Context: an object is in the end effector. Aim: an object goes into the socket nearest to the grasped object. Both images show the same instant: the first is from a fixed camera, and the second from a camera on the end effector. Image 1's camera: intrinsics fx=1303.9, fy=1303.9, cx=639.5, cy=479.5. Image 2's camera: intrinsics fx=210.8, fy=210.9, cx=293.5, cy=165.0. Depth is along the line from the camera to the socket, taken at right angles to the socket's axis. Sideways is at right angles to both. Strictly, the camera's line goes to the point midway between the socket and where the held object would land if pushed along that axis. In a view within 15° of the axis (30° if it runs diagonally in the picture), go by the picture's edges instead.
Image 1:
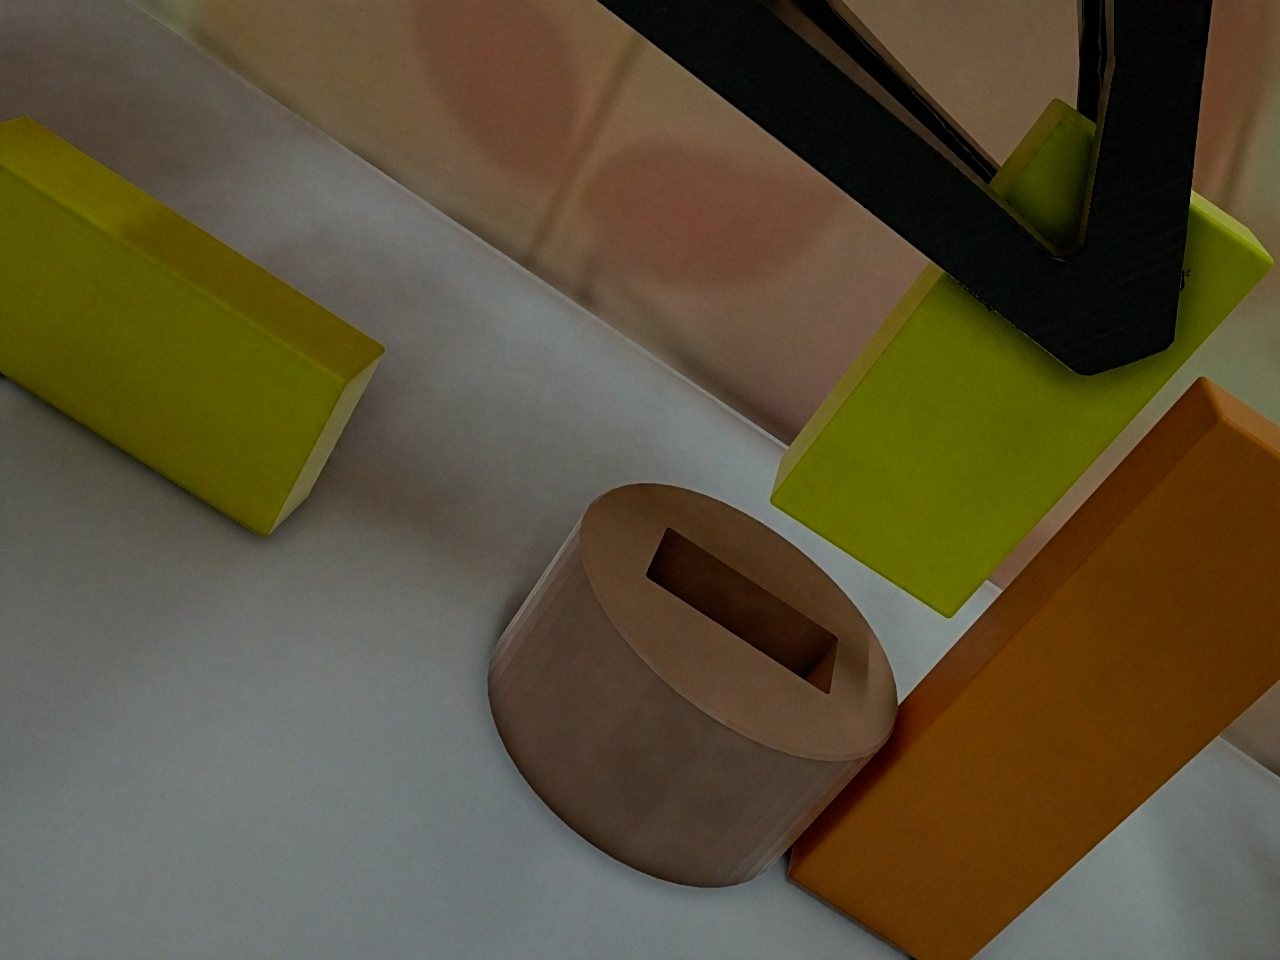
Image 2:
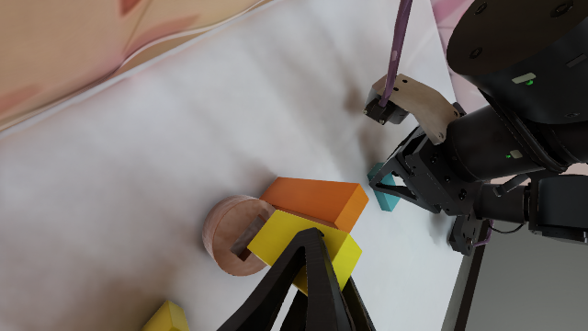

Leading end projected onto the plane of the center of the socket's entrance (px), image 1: (788,627)
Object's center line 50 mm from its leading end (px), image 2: (324,263)
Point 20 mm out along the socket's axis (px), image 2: (265,246)
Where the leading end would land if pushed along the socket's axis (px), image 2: (256,227)
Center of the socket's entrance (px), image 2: (251,237)
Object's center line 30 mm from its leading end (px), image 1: (1001,370)
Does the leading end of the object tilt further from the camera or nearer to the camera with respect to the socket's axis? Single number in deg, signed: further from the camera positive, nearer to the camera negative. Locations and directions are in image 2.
-1
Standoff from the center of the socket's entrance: 18.0 mm
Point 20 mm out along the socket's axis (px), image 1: (826,505)
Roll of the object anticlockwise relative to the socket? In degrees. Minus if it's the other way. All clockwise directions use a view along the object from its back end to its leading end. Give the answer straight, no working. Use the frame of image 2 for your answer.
1
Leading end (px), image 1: (861,537)
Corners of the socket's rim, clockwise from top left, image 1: (667,526), (838,637), (829,696), (644,576)
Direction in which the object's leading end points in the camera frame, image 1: [-0.50, 0.73, 0.47]
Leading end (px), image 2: (268,233)
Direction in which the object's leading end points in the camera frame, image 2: [-0.59, -0.01, 0.81]
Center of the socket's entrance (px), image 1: (745,608)
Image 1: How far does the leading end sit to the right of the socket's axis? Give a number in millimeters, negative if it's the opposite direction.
6.4
